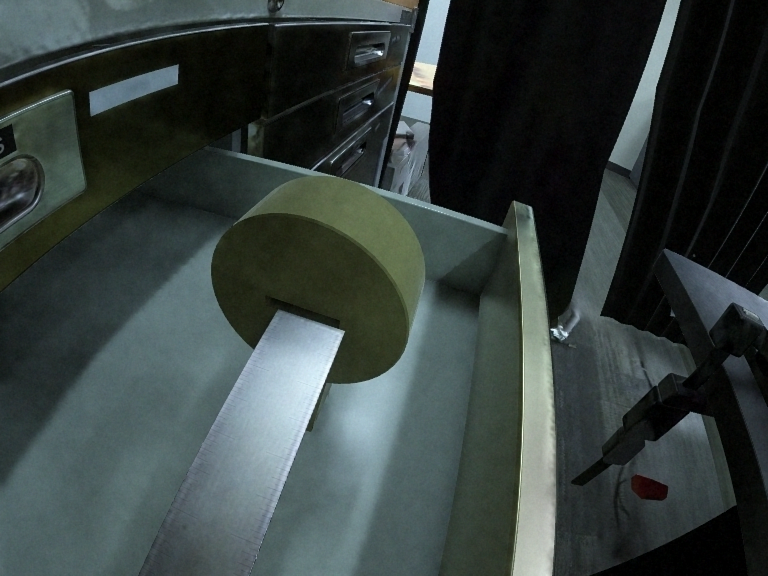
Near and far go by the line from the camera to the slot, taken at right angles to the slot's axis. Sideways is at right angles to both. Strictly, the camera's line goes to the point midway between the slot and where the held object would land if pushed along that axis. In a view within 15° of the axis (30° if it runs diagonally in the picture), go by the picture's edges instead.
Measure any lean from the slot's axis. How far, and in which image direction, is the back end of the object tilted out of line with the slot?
2.8° to the right

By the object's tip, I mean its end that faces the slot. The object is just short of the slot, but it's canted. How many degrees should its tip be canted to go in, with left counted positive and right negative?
-2.8°

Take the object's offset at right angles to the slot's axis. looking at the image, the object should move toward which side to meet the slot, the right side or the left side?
the left side

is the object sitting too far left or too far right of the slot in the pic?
too far right

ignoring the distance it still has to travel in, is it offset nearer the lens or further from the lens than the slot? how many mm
nearer the lens, 3 mm

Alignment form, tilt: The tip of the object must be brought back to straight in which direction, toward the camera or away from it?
The tip must be brought back 1.6° away from the camera.

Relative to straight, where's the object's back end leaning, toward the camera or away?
It's leaning away from the camera.
